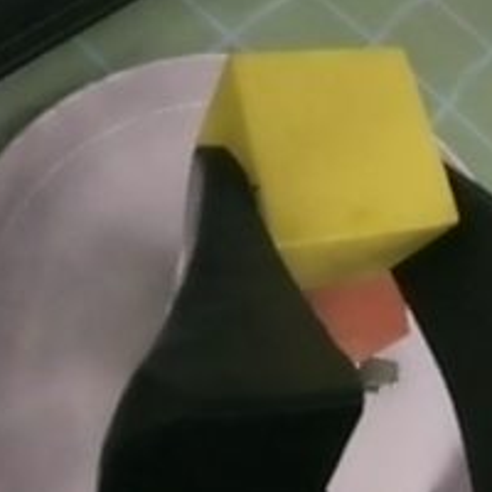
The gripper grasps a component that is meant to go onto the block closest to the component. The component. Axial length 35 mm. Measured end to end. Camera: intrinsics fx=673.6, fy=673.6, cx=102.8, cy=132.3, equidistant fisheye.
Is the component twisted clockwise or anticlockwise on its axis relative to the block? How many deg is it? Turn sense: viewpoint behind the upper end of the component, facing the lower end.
5 degrees anticlockwise
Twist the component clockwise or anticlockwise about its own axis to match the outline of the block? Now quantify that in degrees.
5 degrees clockwise
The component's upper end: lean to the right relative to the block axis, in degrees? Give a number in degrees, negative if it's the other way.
1
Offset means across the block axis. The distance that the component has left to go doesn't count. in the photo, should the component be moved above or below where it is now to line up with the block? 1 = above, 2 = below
2
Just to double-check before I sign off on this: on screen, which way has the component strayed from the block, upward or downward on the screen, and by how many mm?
Upward, 8.4 mm
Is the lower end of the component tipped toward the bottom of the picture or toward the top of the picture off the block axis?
Up
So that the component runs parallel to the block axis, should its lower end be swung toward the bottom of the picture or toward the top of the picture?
Down
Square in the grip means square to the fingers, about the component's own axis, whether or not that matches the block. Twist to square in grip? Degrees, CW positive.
+6°
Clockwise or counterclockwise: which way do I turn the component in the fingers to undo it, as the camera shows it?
clockwise
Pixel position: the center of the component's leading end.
(286, 210)
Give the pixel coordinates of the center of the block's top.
(329, 264)
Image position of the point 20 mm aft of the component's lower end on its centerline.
(318, 171)
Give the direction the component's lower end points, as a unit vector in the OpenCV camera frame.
[-0.05, 0.45, 0.89]
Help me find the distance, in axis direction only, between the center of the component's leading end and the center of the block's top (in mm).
10.6
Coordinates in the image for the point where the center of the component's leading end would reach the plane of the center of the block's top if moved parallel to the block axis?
(272, 230)
